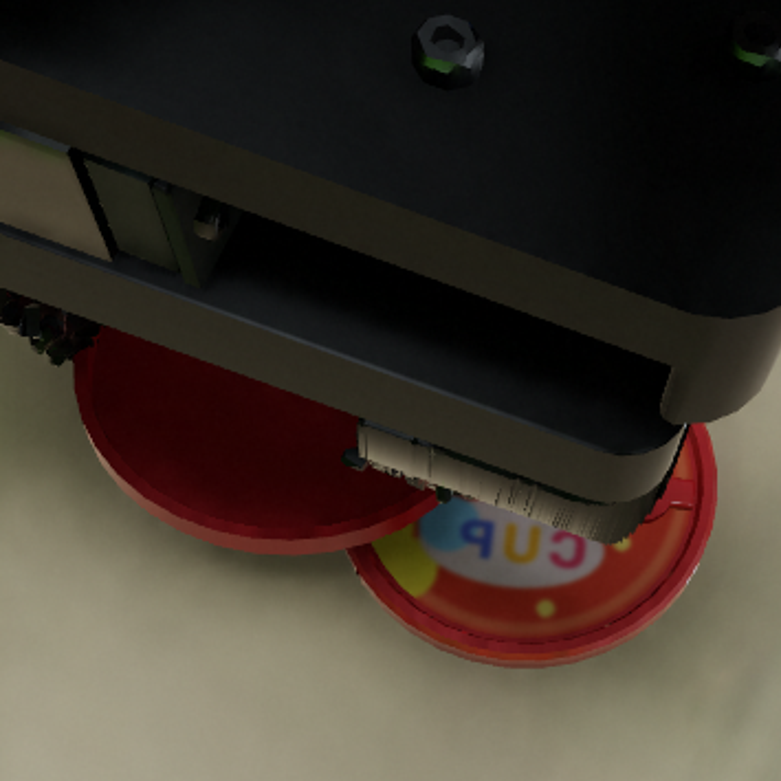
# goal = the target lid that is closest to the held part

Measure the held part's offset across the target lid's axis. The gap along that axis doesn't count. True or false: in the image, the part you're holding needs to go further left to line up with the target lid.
False
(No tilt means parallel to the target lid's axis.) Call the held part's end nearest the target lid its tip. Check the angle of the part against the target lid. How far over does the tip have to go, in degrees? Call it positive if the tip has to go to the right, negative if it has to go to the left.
+5°
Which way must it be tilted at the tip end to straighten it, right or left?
right
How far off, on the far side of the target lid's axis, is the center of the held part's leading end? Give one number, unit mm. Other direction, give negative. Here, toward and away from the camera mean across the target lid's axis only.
14
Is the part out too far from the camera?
Yes
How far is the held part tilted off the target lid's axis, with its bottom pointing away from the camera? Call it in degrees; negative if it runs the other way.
-8
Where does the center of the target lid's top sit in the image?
(528, 473)
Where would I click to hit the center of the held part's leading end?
(296, 380)
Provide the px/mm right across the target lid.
7.7
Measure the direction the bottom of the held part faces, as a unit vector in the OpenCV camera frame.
[-0.19, 0.47, 0.86]
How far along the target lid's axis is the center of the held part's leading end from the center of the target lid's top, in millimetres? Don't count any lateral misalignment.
6 mm
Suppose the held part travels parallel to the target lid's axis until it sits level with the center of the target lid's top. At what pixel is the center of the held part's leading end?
(303, 402)
